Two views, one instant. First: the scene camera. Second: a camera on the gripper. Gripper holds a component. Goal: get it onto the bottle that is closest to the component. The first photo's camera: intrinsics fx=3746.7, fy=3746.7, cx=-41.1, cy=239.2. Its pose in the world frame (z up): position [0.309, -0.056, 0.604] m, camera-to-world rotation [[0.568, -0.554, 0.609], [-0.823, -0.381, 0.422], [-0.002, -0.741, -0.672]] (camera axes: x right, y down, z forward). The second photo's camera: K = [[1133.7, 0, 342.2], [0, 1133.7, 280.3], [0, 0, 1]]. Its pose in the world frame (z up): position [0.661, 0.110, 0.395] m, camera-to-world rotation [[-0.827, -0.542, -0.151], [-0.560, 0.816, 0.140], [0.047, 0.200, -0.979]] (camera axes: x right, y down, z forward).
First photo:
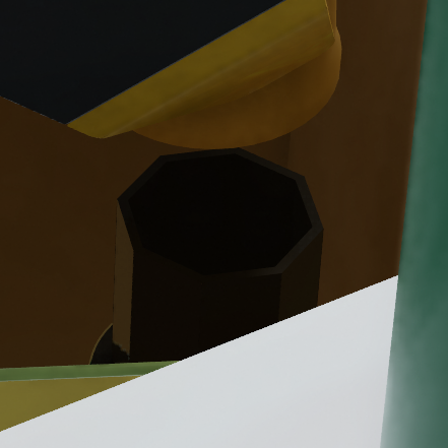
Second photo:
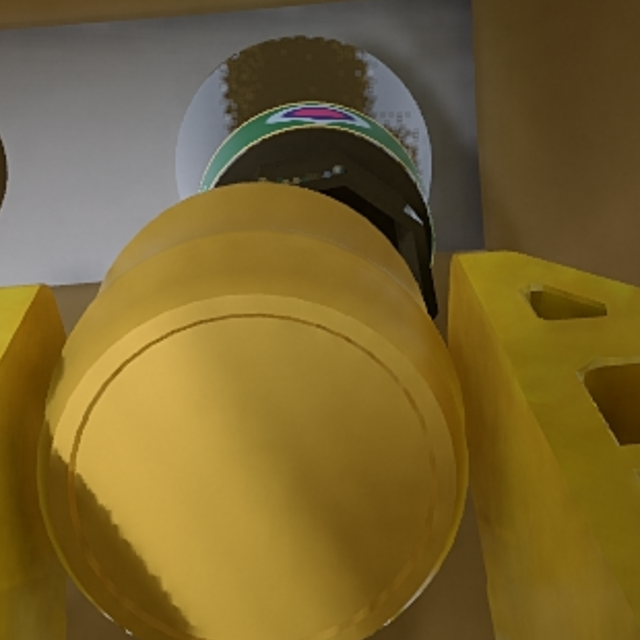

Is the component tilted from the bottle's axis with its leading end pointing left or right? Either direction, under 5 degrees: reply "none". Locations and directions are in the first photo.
none
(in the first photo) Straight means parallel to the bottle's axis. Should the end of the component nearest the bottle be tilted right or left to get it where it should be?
left
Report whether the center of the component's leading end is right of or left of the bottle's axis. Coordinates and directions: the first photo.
left
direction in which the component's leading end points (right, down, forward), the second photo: [-0.05, -0.25, 0.97]
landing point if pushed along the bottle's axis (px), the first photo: (207, 180)
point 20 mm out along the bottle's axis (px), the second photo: (328, 330)
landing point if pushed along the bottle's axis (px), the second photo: (265, 301)
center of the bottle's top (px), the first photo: (220, 213)
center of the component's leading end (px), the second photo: (261, 345)
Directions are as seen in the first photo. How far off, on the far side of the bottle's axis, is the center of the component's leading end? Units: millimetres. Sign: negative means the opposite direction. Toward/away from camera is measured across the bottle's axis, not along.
6.7
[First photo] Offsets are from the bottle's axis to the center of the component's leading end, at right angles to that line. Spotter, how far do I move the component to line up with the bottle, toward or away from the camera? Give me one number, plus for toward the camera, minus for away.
+6.7 mm
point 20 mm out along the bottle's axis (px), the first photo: (227, 101)
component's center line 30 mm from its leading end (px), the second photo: (255, 468)
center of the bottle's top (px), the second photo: (322, 289)
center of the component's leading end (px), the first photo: (214, 66)
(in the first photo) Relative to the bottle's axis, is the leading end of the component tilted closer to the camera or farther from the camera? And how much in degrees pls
farther, 1 degree
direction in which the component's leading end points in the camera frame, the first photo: [0.06, 0.74, 0.68]
